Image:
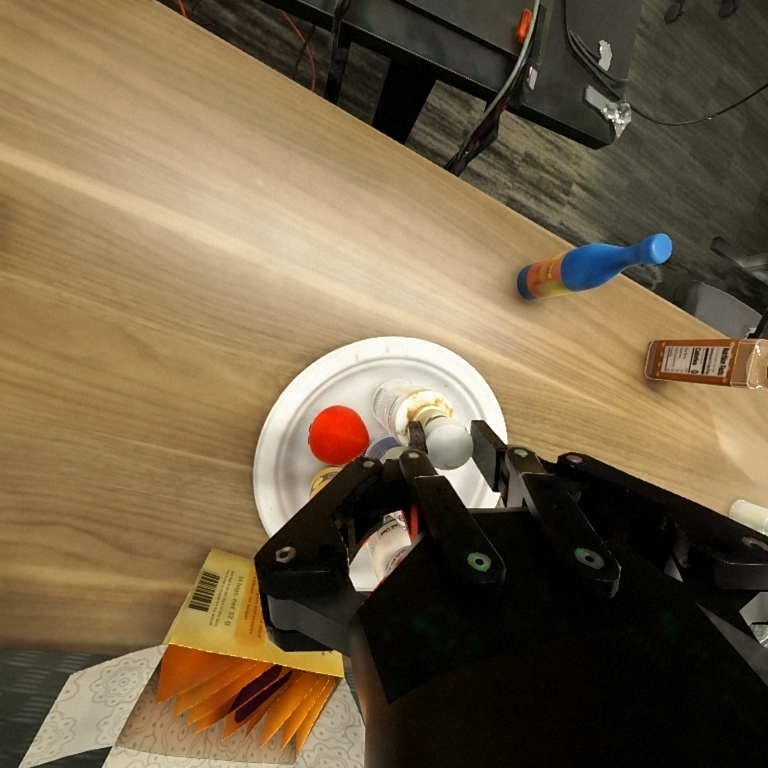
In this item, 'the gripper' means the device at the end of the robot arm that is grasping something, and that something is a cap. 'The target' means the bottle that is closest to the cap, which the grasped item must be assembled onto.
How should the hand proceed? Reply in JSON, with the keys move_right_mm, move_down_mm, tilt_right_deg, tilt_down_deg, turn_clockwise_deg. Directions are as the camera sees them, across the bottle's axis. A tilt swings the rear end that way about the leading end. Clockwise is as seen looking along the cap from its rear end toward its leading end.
{"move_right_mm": -0.7, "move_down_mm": -2.9, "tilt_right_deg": 13, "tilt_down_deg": -8, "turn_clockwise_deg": 0}

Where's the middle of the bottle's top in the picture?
[439, 431]

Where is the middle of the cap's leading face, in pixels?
[444, 439]

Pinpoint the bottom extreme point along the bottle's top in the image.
[438, 449]

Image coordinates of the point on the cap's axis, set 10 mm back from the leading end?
[448, 447]

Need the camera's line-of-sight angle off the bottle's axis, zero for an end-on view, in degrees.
30

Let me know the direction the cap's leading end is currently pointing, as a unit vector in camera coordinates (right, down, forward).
[-0.02, -0.27, 0.96]

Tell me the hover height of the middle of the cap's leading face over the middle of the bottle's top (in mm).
5

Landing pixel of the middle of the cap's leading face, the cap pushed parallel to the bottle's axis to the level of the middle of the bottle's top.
[440, 436]

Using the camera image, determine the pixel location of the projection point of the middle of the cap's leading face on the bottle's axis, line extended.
[443, 434]

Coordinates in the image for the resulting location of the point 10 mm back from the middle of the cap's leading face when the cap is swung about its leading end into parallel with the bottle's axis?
[452, 444]
